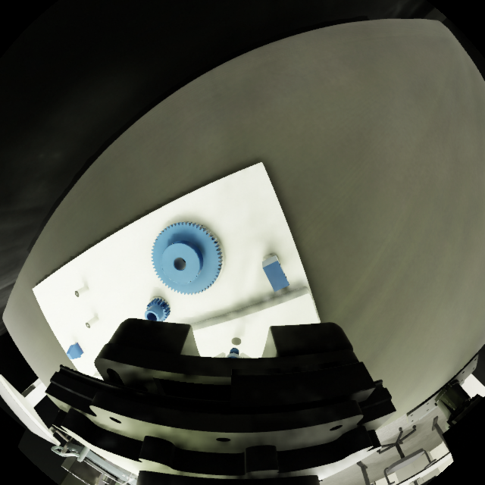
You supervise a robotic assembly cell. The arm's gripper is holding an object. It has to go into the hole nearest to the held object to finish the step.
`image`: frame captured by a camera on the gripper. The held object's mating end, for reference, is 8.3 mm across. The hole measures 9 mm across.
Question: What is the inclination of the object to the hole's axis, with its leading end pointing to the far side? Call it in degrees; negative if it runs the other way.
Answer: 21
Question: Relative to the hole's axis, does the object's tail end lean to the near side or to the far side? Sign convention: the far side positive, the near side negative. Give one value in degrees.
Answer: -21
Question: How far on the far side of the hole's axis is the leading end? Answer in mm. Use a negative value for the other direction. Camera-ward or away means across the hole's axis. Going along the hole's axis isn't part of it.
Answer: 3.6
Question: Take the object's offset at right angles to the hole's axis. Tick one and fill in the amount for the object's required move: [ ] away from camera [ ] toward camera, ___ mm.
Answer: Toward camera, 3.6 mm
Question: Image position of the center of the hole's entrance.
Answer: (236, 341)
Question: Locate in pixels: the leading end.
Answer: (234, 351)
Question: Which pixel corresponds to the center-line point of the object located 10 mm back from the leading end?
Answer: (234, 355)
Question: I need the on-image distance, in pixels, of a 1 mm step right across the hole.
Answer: 1.1
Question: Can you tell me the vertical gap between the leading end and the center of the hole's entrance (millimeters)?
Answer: 10.9 mm
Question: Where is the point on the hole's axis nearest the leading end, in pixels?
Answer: (235, 348)
